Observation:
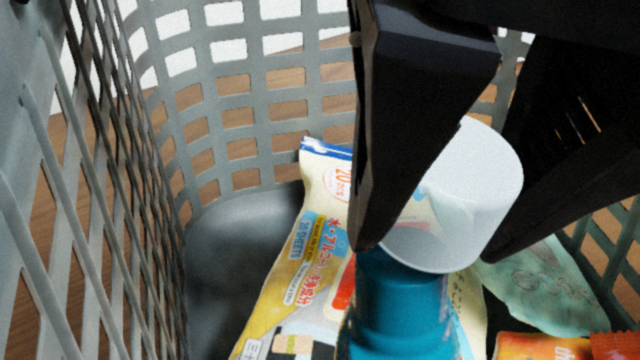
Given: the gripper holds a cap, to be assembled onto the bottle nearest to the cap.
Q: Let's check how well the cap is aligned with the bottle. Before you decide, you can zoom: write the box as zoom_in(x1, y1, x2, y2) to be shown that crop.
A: zoom_in(300, 110, 540, 350)
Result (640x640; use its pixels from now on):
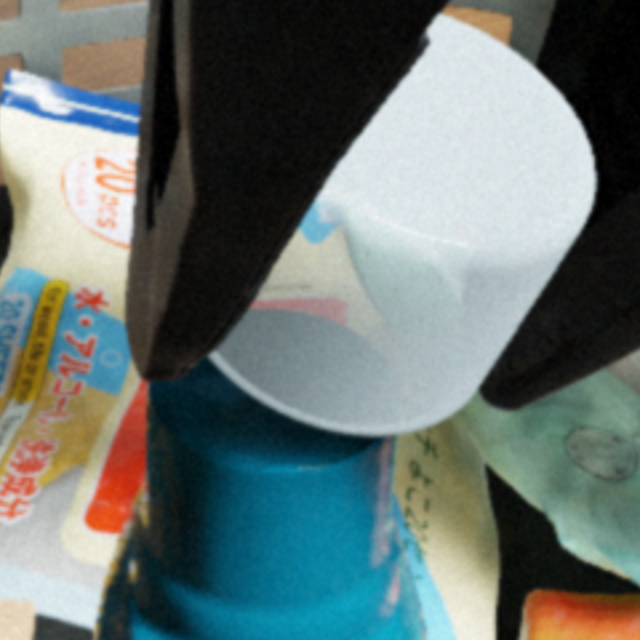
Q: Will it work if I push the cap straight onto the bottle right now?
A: No. Swing the cap's top 16.1 degrees left and 8.6 degrees to the far side, pivoting on its lower end. Move the cap 5.1 mm left. Then guide it straight on.
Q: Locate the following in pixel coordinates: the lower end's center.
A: (329, 305)
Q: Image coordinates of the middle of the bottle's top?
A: (273, 378)
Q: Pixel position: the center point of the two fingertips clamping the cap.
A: (338, 354)
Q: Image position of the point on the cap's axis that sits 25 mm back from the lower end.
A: (420, 129)
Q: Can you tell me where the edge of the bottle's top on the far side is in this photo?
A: (280, 301)
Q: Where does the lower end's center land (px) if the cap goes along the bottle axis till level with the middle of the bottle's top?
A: (324, 375)
